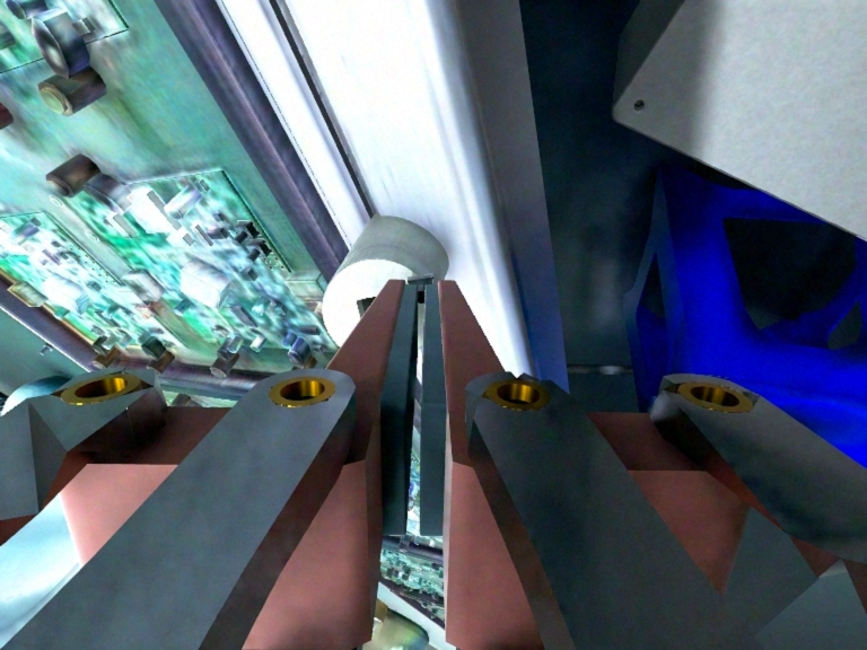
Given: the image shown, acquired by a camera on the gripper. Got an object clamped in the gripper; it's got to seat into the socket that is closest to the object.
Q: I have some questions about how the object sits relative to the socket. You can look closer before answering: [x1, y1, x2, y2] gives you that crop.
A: [320, 180, 520, 380]
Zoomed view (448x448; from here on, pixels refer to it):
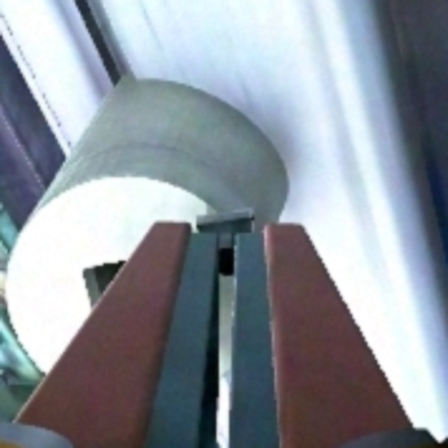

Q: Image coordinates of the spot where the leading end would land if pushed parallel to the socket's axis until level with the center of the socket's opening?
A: (229, 230)

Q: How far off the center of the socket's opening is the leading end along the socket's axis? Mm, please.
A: 1.1 mm

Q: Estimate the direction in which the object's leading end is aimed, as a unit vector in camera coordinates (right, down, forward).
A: [-0.01, -0.36, 0.93]

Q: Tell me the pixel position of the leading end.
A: (229, 233)

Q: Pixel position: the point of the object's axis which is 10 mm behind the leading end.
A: (227, 260)

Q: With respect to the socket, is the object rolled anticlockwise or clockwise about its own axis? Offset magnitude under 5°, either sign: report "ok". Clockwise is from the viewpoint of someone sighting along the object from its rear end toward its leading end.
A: ok

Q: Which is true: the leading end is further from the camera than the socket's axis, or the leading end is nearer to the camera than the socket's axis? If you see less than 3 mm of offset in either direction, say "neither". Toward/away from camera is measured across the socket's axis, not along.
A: Nearer

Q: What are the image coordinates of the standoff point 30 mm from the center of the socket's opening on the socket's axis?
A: (97, 420)

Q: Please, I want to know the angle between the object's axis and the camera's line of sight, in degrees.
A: 16

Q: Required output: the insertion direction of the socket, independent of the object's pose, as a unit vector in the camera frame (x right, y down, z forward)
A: [-0.01, -0.40, 0.92]

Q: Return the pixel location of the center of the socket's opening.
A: (132, 298)

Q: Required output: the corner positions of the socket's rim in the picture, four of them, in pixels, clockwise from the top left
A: (80, 268), (165, 253), (182, 328), (100, 342)

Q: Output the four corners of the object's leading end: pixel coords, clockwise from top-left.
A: (197, 216), (253, 206), (260, 250), (205, 259)
